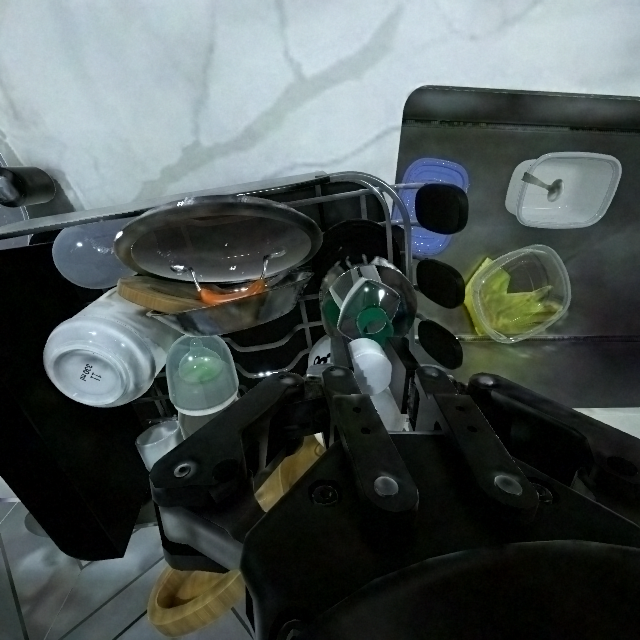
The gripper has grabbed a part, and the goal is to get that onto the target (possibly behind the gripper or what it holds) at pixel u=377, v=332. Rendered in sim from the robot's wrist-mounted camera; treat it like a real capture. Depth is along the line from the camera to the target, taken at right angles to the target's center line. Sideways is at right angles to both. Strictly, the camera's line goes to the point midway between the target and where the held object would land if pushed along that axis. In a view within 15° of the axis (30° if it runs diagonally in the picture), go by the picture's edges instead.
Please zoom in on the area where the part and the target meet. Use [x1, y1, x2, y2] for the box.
[280, 280, 420, 420]
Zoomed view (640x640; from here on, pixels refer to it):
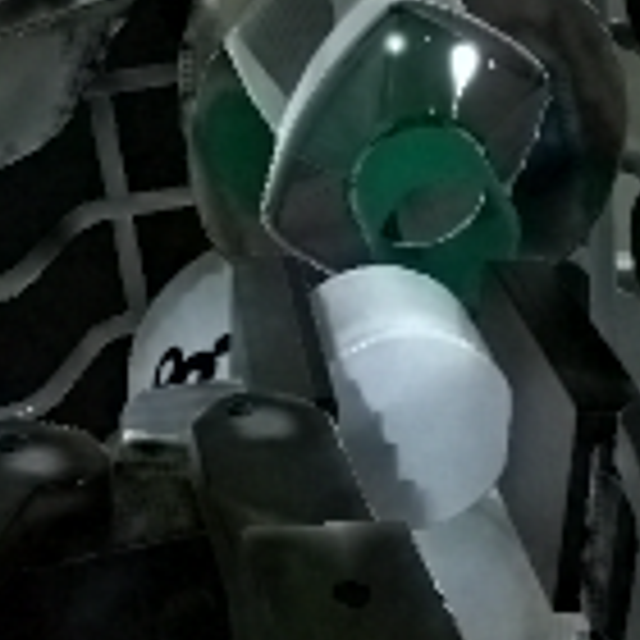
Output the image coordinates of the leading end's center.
(375, 361)
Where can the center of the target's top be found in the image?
(446, 241)
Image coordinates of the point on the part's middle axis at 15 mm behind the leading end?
(401, 421)
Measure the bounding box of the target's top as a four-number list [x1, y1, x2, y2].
[372, 174, 519, 305]
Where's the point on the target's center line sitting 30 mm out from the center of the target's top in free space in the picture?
(500, 359)
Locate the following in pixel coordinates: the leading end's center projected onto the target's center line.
(512, 385)
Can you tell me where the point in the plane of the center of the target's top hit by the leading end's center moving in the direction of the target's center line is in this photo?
(330, 219)
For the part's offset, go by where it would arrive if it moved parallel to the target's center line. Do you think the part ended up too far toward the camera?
Yes
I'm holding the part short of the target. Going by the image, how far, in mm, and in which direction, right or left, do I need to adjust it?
13 mm, right
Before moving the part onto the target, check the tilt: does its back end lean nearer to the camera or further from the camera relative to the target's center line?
nearer
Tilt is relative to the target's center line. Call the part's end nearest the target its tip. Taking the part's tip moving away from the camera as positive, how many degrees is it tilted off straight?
7°
